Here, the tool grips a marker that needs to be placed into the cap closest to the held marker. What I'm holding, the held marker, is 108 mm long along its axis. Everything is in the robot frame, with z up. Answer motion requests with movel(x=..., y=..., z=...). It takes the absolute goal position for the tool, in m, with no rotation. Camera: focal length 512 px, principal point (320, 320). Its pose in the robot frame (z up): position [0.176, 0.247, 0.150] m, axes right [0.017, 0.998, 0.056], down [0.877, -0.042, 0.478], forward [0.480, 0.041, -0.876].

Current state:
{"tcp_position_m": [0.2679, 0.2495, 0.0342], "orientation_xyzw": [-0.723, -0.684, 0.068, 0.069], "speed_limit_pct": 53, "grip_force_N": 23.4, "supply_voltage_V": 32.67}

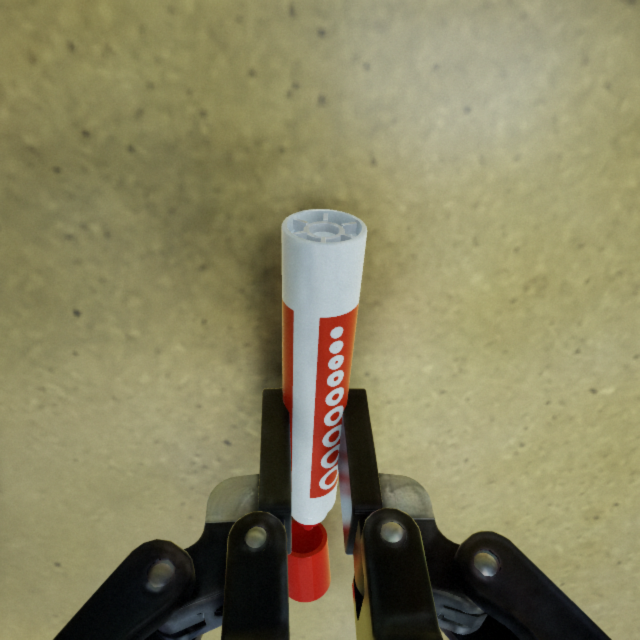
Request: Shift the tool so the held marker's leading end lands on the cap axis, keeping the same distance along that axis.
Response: movel(x=0.2679, y=0.2477, z=0.0313)

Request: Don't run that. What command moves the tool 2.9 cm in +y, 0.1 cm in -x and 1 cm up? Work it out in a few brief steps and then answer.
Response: Now at [0.2679, 0.2495, 0.0342]
Move by [-0.0010, 0.0290, 0.0100]
x: 0.2679 - 0.0010 = 0.2669
y: 0.2495 + 0.0290 = 0.2785
z: 0.0342 + 0.0100 = 0.0442
Final answer: movel(x=0.2669, y=0.2785, z=0.0442)
